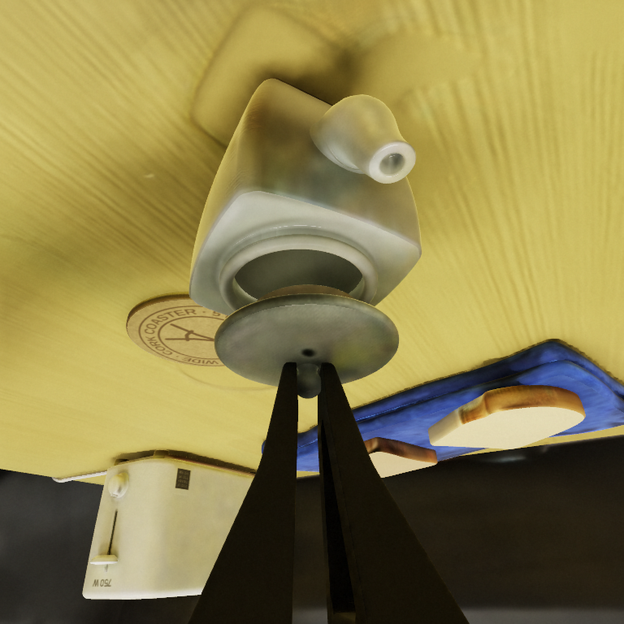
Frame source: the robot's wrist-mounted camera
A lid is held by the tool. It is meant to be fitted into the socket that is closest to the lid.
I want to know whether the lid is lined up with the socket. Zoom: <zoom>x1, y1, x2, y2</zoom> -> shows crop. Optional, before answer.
<zoom>120, 180, 410, 470</zoom>
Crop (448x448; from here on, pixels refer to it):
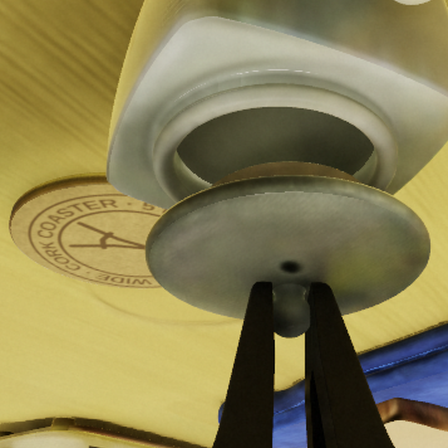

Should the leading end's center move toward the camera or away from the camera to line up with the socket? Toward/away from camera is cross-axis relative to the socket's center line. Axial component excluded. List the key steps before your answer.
Leading end at (287, 212), socket at (276, 175)
Gap along the axis ≈ 3.2 mm
Pushed straight in, it lands at (287, 199)
Its miss has a component of 23.9 px away from the camera
Scale that way ≈ 2.68 px/mm
Offset = 23.9 / 2.68 = 8.9 mm
Answer: Toward

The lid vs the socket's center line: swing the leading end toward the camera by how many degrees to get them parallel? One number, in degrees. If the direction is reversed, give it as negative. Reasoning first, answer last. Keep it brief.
If it were straight, the lid would be seen about 59° from end-on
It's seen about 58° from end-on
Its back end leans 59 - 58 = 1° toward the camera, so its leading end points away from the camera
Answer: +1

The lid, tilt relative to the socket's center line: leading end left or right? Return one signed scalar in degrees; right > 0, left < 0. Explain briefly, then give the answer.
Leading end at (287, 212)
20 mm back along its center line: (289, 302)
If it were straight, that would be at (289, 303)
The difference has a component of 0.2 px right
At about 5.26 px/mm, that's 0.2 / 5.26 = 0.0 mm
Its back end leans asin(0.0 / 20) = 0° that way
Answer: 0

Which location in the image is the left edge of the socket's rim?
(172, 177)

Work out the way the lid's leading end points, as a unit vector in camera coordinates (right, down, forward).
[-0.03, -0.84, 0.54]

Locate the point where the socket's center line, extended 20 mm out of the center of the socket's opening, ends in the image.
(277, 267)

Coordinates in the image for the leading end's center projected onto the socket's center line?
(276, 189)
